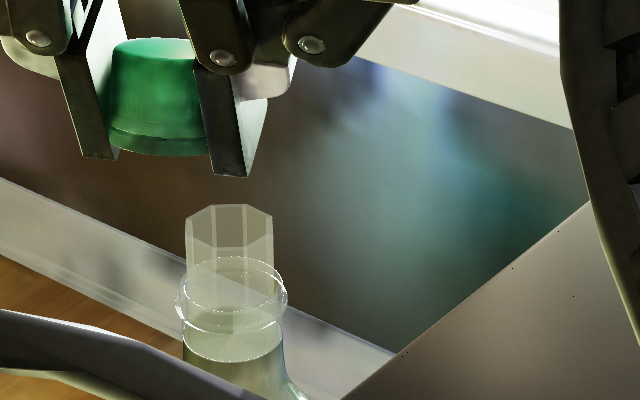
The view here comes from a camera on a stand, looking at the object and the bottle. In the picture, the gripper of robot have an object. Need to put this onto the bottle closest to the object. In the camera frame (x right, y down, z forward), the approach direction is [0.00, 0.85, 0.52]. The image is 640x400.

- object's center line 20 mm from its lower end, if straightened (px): (161, 59)
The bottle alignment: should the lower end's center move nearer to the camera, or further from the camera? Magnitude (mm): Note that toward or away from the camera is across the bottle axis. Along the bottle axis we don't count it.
further, 0.2 mm
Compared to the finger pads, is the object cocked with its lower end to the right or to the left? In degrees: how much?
left, 1°
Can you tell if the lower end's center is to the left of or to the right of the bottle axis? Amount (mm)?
left, 13.1 mm
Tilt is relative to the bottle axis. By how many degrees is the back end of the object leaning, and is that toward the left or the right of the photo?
6°, toward the right.
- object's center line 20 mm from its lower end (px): (170, 51)
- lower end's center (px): (166, 141)
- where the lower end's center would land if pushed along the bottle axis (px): (170, 229)
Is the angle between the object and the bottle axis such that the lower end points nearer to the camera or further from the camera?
nearer
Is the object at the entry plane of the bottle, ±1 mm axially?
no
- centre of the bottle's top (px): (229, 226)
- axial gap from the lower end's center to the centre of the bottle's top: 22.7 mm
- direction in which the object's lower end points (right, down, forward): [-0.08, 0.96, 0.27]
